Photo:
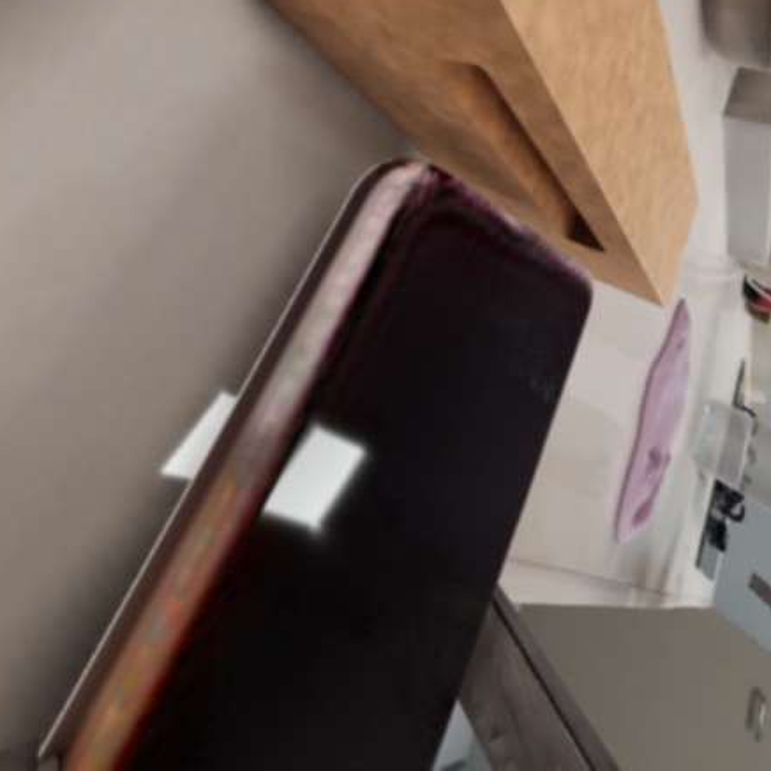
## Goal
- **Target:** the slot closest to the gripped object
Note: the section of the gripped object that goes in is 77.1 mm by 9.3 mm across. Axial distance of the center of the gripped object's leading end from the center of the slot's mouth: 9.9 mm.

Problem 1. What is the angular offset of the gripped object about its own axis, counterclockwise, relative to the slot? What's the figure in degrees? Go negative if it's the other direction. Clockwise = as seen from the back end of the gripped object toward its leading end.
5

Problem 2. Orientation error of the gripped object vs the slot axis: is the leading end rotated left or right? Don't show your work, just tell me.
Left

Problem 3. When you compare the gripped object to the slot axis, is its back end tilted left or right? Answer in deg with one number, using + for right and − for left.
2

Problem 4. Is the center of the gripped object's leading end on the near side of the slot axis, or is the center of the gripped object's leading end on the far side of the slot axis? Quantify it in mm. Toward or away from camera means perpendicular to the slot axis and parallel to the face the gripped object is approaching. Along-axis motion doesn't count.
0.2 mm to the far side

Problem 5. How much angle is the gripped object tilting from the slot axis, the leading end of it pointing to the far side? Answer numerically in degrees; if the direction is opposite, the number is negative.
-5

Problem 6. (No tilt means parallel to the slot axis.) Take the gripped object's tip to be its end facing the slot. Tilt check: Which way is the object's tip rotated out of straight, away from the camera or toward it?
The tip is rotated 5° toward the camera.

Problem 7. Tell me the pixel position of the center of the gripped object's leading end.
(518, 223)

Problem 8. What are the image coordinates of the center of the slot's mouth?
(537, 180)

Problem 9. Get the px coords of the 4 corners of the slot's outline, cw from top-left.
(419, 55), (482, 64), (608, 254), (565, 238)

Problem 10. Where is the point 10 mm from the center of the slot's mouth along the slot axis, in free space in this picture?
(517, 222)

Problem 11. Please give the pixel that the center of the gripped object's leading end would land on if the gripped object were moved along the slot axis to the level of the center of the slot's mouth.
(538, 180)
